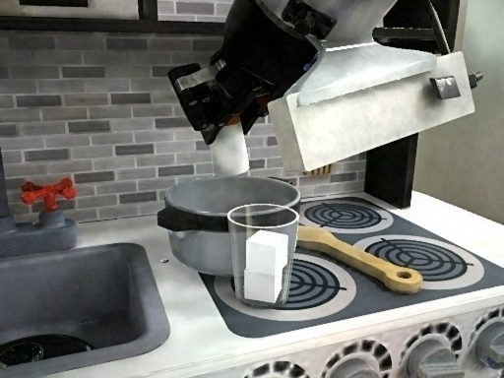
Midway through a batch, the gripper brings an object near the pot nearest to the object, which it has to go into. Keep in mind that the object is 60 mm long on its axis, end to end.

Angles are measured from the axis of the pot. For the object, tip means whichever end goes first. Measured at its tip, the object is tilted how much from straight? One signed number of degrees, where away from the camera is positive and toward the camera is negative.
+4°

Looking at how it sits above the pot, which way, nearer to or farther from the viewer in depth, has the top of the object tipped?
Toward the viewer

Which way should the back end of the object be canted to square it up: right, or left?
It should be canted right.

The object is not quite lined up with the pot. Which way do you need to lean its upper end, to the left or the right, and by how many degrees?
To the right, 7°

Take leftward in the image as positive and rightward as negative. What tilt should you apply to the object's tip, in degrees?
7°

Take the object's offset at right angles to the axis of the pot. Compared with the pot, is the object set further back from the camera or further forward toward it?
Further back

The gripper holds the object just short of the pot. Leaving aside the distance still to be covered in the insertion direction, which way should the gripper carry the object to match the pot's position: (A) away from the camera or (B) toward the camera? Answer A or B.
B
